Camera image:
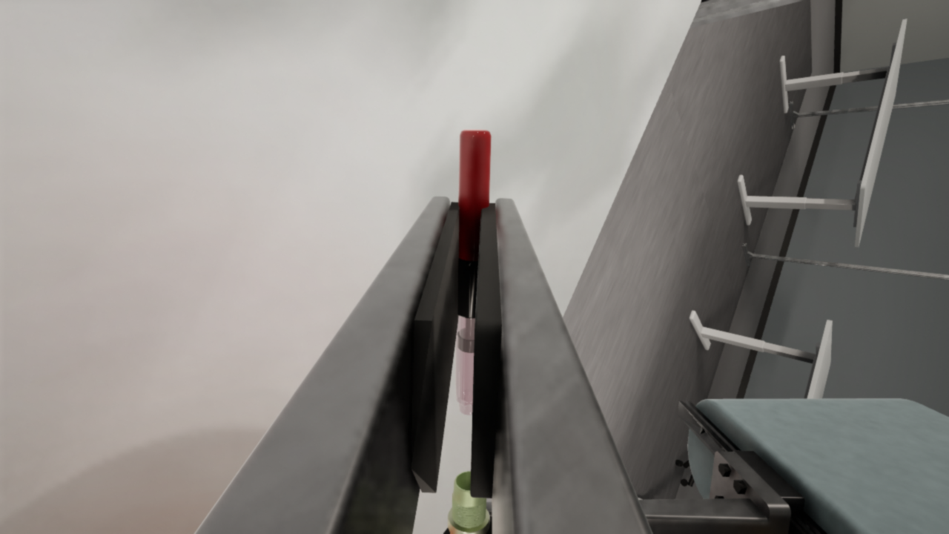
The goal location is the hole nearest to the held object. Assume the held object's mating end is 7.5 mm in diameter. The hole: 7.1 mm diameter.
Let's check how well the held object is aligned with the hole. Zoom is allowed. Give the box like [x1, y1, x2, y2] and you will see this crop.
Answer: [370, 224, 680, 534]
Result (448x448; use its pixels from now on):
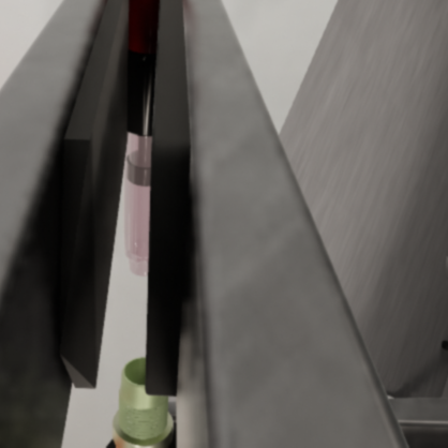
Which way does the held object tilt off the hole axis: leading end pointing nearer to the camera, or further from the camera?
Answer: Further
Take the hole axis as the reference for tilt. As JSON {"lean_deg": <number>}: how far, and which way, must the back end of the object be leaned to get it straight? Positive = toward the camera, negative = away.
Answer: {"lean_deg": -13}
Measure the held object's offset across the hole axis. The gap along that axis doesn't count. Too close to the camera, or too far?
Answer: Too far.
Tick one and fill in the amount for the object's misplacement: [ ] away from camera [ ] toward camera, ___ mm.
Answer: Away from camera, 6.0 mm
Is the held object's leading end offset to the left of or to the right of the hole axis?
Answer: Left
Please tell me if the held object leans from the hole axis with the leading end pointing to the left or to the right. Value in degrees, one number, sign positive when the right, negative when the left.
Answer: 0
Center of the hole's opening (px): (144, 371)
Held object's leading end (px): (143, 265)
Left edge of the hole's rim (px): (124, 370)
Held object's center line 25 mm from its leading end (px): (145, 148)
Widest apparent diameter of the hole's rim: 39 px
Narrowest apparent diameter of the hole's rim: 27 px
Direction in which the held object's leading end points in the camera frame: [-0.02, 0.93, 0.38]
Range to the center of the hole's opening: 12.1 cm
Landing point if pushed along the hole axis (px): (141, 349)
